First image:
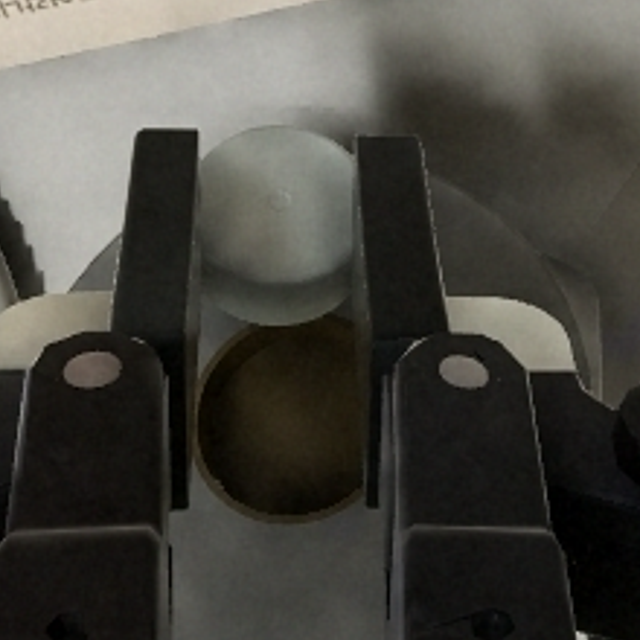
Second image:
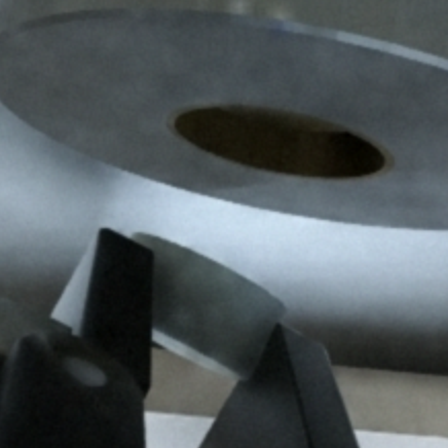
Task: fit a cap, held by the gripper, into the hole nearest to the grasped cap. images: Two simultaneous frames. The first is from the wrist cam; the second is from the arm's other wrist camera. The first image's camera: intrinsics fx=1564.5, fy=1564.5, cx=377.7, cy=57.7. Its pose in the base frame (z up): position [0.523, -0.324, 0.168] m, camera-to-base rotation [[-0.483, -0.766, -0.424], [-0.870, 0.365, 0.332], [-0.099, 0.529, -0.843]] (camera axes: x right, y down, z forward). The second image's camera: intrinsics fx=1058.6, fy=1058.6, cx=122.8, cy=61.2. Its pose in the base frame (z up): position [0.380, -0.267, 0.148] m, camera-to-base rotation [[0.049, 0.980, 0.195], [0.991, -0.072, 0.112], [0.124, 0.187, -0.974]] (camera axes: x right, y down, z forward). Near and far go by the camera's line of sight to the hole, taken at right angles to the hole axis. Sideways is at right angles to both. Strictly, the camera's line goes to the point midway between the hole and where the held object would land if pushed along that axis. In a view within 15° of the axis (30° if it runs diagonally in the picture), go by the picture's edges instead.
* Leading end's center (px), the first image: (277, 242)
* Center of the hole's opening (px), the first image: (295, 413)
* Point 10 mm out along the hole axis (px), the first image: (276, 386)
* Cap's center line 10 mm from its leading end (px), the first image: (278, 200)
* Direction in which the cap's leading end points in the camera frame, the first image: [-0.07, 0.58, 0.81]
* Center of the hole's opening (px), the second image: (277, 144)
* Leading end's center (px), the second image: (208, 272)
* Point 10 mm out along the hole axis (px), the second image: (262, 228)
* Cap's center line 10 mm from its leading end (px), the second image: (174, 345)
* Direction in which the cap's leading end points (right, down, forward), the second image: [0.45, -0.85, 0.28]
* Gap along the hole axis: 13.8 mm
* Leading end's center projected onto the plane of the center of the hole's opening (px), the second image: (229, 168)
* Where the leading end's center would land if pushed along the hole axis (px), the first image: (301, 287)
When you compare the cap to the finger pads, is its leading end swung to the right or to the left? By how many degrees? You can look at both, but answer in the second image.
0.6° right
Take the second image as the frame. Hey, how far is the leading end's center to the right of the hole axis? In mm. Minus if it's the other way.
-5.3
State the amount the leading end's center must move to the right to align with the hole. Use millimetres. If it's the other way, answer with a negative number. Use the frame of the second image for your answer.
+5.3
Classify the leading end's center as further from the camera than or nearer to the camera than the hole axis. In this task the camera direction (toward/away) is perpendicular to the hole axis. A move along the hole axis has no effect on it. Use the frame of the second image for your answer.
Further
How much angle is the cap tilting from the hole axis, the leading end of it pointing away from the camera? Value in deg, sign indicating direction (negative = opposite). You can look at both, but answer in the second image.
0.0
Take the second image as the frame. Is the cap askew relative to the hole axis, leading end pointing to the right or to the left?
Right
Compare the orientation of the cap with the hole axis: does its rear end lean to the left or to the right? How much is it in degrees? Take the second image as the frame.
14.0° left
